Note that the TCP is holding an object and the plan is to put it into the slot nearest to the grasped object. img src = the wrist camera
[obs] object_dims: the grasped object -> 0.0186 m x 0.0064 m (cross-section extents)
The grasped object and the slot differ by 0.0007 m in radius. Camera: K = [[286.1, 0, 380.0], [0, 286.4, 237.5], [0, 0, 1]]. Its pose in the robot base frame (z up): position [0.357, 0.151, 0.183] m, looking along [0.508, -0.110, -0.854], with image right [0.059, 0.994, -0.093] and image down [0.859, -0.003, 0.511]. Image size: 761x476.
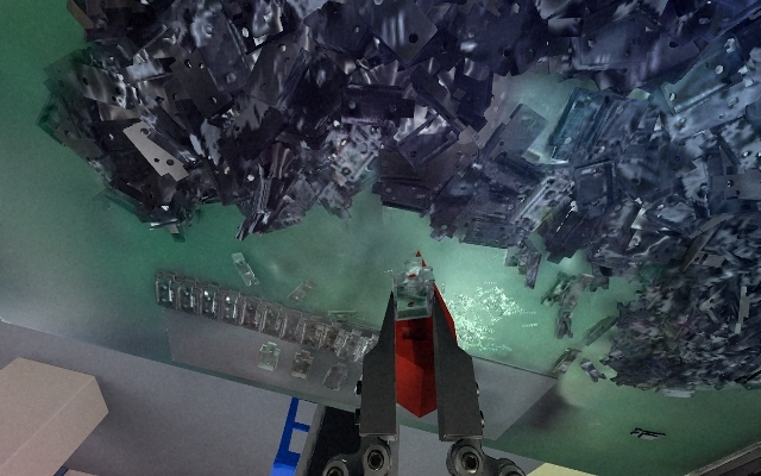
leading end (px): (411, 313)
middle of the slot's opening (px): (421, 334)
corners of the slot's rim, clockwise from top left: (402, 327), (440, 329), (442, 341), (402, 339)
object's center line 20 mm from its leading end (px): (412, 289)
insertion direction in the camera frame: [0.03, 0.86, 0.51]
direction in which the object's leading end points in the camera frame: [0.05, 0.76, 0.65]
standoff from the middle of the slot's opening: 8.9 mm
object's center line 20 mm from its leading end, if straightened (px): (413, 283)
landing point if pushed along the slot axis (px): (411, 325)
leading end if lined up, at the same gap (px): (422, 321)
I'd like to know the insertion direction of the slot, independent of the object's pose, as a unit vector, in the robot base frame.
[1.00, -0.03, 0.00]
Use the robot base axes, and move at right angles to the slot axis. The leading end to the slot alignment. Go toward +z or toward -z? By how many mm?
5.3 mm +z
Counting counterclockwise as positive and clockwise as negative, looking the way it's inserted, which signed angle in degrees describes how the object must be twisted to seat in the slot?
-10°
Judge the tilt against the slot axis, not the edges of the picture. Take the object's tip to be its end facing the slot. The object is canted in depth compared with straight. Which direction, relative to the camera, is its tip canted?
Away from the camera
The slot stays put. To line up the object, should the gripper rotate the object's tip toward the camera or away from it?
Rotate the tip 10° toward the camera.
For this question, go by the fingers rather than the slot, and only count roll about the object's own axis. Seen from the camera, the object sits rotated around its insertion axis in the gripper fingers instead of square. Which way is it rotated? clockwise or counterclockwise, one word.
counterclockwise
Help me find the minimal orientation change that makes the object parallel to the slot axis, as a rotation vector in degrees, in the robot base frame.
[0, -10, -1]
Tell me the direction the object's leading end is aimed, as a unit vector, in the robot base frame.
[0.98, -0.02, -0.17]
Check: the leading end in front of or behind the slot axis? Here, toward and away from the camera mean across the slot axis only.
behind
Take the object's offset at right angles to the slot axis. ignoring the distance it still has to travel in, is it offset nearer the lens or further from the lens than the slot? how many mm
further from the lens, 5.0 mm
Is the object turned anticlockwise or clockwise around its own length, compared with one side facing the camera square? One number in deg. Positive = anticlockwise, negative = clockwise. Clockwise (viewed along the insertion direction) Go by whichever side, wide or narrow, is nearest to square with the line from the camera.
+12
